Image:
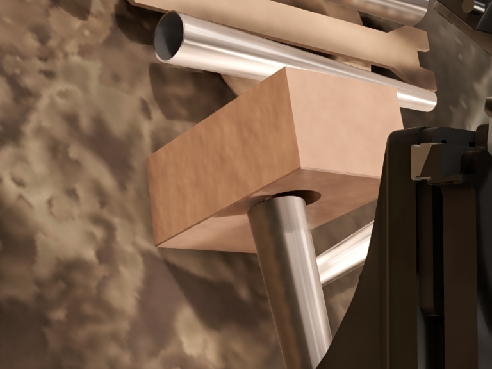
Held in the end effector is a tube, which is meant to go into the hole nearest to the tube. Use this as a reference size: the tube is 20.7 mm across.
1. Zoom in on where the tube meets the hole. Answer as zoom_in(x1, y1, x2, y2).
zoom_in(200, 129, 440, 369)
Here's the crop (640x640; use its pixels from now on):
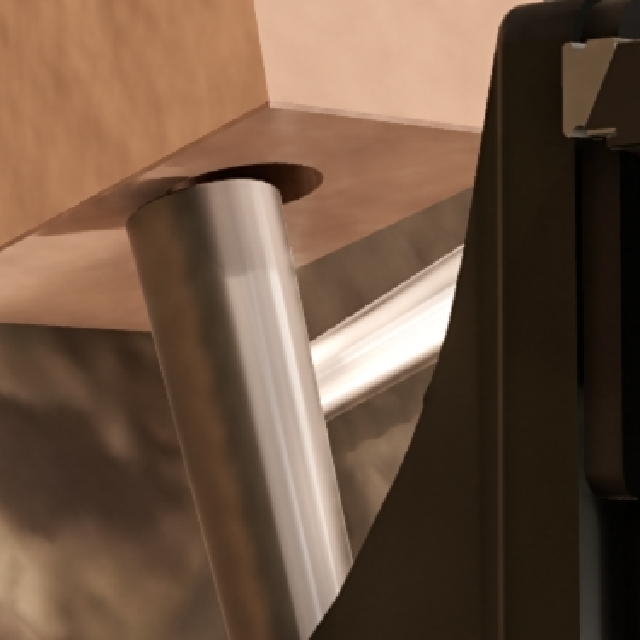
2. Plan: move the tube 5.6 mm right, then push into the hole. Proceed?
Not yet. Tilt the tube's back end 4° left, pivoting on its leading end. Then make that move, and push it straight in.
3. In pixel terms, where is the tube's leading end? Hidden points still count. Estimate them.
x=202, y=207
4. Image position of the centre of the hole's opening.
x=242, y=190
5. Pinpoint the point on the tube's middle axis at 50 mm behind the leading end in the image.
x=285, y=577
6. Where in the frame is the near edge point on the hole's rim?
x=239, y=165
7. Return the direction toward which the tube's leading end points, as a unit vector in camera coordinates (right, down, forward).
[-0.20, -0.92, 0.33]
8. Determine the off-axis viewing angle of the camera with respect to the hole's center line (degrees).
73°
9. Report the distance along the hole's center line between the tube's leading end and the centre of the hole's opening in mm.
1.5 mm
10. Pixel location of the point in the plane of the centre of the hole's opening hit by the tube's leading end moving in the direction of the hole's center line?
x=200, y=196
